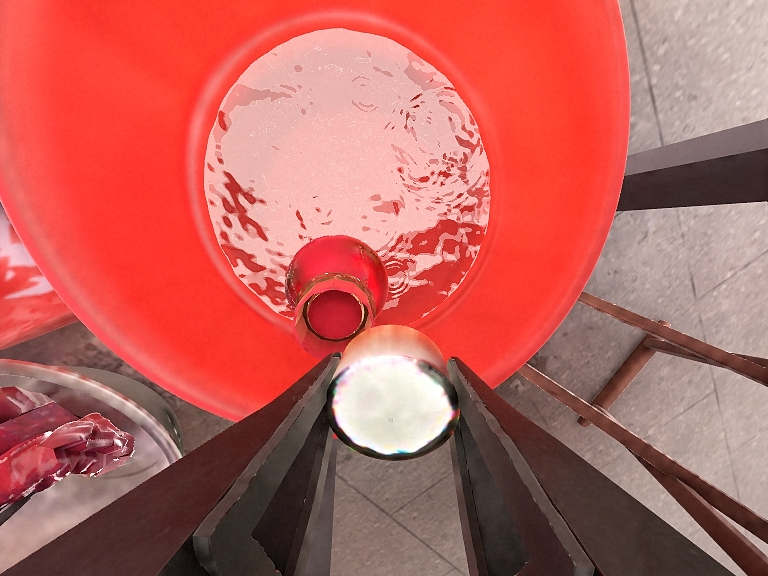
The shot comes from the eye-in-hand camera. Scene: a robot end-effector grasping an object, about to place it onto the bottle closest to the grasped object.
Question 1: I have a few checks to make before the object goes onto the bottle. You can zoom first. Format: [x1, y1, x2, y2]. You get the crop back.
[190, 220, 490, 520]
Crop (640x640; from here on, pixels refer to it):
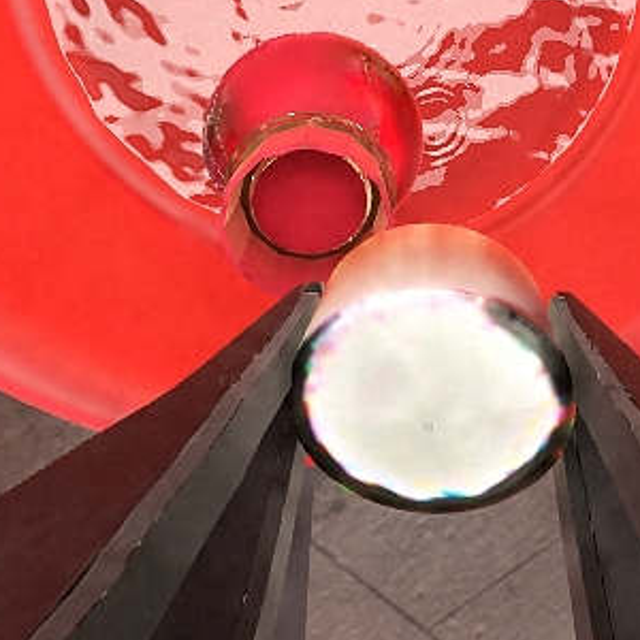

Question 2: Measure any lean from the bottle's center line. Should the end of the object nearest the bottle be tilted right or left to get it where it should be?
left

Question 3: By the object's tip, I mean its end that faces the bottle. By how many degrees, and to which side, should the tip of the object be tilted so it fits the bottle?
12° to the left

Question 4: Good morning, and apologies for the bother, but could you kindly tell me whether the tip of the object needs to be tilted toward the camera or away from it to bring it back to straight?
Away

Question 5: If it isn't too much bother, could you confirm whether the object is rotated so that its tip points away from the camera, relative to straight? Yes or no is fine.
No

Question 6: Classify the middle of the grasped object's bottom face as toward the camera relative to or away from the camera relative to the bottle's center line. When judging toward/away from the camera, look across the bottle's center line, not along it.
away

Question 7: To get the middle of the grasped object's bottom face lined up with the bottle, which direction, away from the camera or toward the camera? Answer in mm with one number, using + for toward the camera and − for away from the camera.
15.2

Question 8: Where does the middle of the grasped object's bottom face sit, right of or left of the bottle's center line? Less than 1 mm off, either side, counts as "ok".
right

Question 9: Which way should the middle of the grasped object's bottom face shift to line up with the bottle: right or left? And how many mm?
left, 24.3 mm

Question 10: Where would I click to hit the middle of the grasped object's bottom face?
(431, 321)

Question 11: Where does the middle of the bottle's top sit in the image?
(308, 225)

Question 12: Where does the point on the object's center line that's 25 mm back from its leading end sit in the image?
(427, 428)

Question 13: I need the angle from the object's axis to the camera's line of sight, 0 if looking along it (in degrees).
38°

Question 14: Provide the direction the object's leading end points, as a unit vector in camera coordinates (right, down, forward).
[0.06, -0.30, 0.95]

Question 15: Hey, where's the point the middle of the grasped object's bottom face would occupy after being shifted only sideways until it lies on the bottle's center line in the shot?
(301, 272)

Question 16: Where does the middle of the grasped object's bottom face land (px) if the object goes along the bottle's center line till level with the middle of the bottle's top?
(415, 269)
